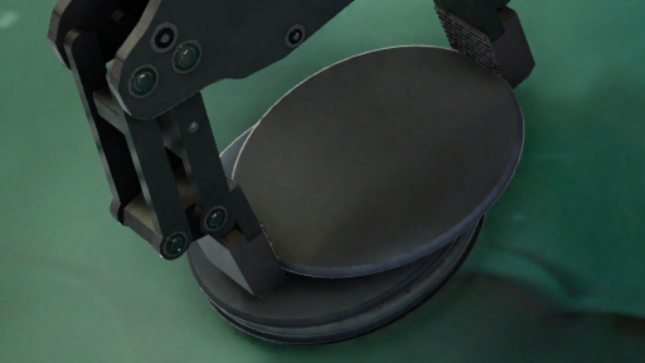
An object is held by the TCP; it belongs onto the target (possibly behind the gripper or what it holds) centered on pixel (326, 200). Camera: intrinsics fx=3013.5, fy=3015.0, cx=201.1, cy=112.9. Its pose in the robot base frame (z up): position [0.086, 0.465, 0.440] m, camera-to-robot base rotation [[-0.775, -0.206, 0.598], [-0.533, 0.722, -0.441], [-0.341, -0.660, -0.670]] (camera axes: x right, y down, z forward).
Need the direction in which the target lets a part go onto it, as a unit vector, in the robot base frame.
[0.00, 0.00, -1.00]
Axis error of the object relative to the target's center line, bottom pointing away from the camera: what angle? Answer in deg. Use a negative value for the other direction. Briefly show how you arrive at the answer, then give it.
If it were straight, the object would be seen about 46° from end-on
It's seen about 47° from end-on
Its rear end leans 47 - 46 = 1° further from the camera, so its bottom points nearer to the camera
Answer: -1
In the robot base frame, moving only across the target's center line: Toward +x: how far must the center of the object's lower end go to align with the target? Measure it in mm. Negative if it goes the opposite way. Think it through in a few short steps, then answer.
Move to the right ≈ -12.9 mm, along [-0.63, -0.78, 0.00]
Move further from the camera ≈ 0.6 mm, along [0.78, -0.63, 0.00]
x: -12.9 × -0.63 + 0.6 × 0.78 = 8.6 mm
Answer: 8.6
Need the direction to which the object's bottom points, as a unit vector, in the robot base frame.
[-0.02, 0.02, -1.00]
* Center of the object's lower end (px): (377, 163)
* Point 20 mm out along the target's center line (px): (295, 138)
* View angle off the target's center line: 45 deg
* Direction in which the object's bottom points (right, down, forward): [0.35, 0.67, 0.65]
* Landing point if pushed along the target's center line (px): (383, 176)
